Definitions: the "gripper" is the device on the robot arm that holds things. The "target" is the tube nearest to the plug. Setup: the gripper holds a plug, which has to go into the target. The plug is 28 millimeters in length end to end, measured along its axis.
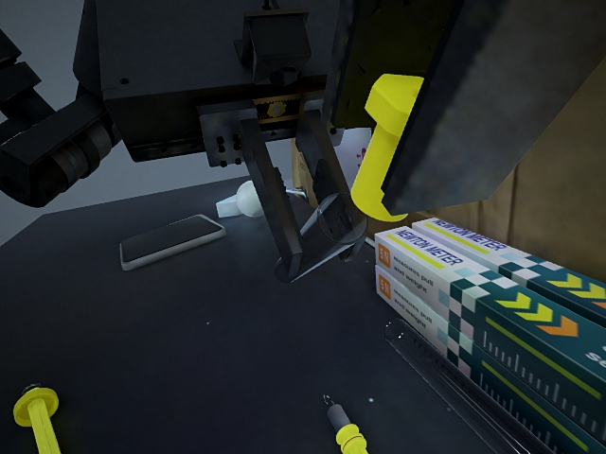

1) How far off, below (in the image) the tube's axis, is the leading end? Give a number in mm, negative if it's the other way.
3.2

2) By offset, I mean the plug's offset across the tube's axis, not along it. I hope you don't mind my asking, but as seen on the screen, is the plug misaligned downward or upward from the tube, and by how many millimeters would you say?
Downward, 3.2 mm

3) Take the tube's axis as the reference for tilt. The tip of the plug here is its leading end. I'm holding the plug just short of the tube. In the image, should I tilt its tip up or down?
Up

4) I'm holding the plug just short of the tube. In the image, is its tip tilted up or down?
Down

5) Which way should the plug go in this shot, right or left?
It should go left.
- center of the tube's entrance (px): (343, 218)
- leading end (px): (379, 201)
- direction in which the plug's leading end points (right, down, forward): [-0.21, 0.69, 0.69]
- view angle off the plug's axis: 55°
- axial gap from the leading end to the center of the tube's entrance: 28.3 mm
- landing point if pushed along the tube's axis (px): (346, 227)
